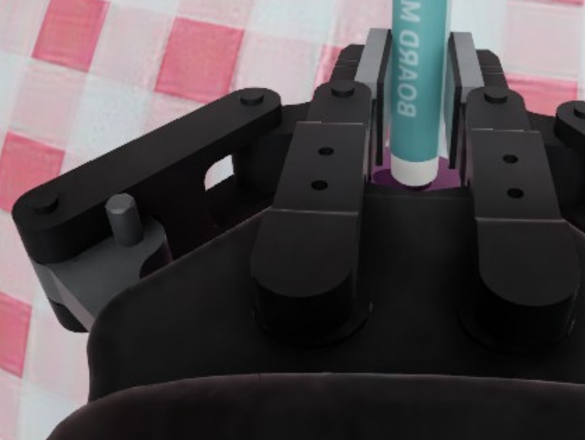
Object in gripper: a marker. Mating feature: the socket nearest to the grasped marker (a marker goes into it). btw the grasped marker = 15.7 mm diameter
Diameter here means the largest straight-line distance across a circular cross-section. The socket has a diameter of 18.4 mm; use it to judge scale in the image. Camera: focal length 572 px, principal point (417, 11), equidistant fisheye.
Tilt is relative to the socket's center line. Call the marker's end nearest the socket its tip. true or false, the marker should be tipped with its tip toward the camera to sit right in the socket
true
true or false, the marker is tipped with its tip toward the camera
false
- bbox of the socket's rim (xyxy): [372, 168, 431, 192]
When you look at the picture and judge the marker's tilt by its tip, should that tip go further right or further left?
The tip should go further left.
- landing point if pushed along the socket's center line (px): (412, 184)
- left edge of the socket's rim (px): (372, 175)
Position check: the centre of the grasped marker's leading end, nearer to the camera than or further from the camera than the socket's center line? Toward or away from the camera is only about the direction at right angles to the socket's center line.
nearer
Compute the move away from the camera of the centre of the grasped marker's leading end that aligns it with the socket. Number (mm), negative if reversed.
+2.6
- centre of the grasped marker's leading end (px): (414, 174)
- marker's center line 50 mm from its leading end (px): (421, 19)
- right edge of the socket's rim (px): (431, 183)
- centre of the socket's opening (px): (401, 179)
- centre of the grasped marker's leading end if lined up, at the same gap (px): (403, 169)
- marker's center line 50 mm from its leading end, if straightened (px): (435, 11)
